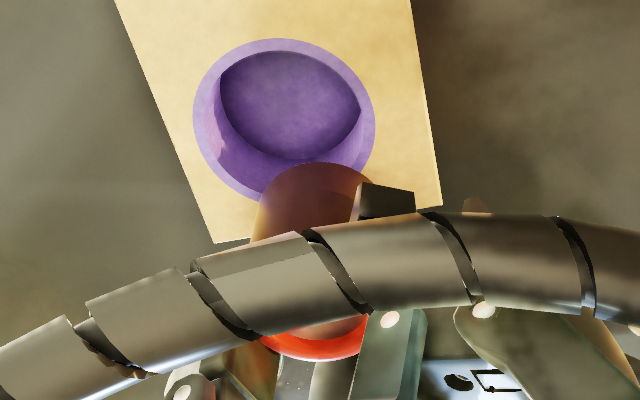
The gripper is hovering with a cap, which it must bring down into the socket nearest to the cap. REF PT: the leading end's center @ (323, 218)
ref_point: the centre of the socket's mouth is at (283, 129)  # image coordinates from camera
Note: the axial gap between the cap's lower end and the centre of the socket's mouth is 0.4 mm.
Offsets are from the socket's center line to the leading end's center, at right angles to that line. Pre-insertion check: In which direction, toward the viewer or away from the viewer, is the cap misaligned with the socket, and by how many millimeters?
Away from the viewer, 26.7 mm
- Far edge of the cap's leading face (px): (314, 269)
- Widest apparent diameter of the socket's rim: 161 px
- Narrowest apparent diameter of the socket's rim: 145 px
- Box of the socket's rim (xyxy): [204, 50, 363, 197]
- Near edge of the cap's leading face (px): (332, 161)
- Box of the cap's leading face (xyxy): [257, 161, 389, 269]
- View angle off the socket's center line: 26.8°
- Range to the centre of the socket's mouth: 16.8 cm
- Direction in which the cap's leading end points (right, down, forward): [0.06, -0.55, 0.84]
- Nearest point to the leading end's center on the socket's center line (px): (283, 129)
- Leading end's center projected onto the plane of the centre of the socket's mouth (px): (323, 217)
